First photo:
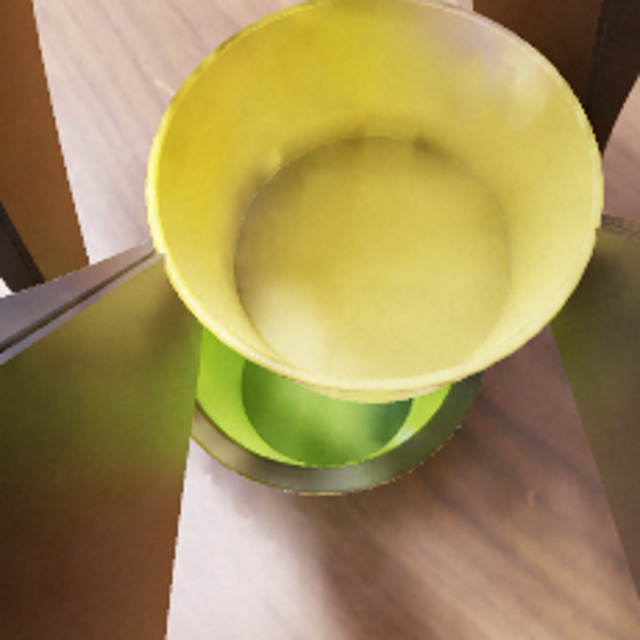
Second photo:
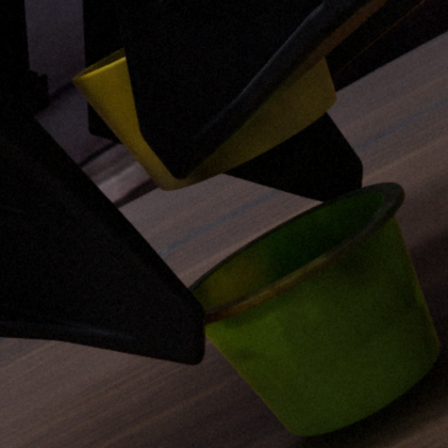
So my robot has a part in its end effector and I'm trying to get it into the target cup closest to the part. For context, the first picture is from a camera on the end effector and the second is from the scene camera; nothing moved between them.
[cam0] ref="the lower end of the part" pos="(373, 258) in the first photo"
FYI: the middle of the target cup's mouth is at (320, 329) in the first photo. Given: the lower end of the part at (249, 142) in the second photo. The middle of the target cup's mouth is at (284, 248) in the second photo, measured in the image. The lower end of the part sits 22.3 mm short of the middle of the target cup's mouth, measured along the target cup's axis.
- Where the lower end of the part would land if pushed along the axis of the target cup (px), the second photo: (300, 231)
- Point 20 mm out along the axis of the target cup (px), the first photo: (314, 282)
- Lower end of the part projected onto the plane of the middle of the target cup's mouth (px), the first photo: (371, 314)
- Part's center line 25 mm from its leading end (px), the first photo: (375, 175)
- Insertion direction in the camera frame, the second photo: [0.46, 0.84, 0.29]
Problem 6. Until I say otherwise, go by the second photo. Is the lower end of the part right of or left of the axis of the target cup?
Right
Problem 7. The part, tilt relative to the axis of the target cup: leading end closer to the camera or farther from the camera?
Farther
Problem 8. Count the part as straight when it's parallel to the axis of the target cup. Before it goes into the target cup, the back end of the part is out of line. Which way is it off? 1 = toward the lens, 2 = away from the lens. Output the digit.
1
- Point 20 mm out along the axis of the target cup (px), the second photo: (237, 165)
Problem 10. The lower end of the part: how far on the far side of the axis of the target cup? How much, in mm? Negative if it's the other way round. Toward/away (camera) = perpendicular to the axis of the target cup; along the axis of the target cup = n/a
7.6
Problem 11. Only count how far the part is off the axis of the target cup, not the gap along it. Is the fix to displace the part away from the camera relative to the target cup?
No
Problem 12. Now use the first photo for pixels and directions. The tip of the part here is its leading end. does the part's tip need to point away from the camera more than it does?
no
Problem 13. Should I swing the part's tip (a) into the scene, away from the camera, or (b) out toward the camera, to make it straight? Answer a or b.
b
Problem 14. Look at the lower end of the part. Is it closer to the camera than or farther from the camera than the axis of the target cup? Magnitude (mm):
Farther, 2.4 mm
